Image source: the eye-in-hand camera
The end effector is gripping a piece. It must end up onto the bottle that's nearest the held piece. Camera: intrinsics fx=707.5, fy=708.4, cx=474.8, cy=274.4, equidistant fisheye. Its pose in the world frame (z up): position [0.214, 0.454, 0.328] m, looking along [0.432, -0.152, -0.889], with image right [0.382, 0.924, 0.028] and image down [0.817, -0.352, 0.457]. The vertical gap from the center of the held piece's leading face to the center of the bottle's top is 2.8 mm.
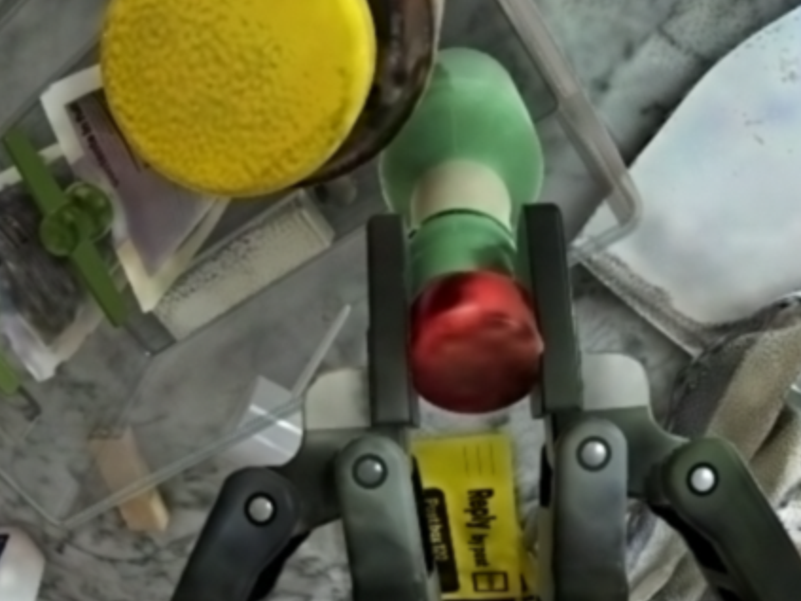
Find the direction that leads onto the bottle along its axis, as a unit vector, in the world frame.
[0.00, 0.00, -1.00]

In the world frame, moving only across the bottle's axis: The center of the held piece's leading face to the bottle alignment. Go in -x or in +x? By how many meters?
+x, 0.001 m

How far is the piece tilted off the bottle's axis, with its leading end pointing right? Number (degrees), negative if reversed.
-1

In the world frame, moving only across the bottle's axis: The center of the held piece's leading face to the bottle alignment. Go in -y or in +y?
-y

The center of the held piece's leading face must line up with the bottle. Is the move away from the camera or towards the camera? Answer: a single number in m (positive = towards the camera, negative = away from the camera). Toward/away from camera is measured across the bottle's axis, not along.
-0.002

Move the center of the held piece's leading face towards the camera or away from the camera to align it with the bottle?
Away

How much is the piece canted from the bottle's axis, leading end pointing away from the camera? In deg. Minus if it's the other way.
-10

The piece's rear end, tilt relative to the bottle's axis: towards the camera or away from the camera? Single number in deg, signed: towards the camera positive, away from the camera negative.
-10

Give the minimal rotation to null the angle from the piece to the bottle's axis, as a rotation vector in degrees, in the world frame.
[-3, -10, 0]
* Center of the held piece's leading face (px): (472, 321)
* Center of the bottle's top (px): (461, 321)
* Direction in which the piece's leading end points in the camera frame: [-0.04, -0.61, 0.79]
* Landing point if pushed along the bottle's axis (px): (472, 313)
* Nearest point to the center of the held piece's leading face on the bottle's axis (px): (461, 329)
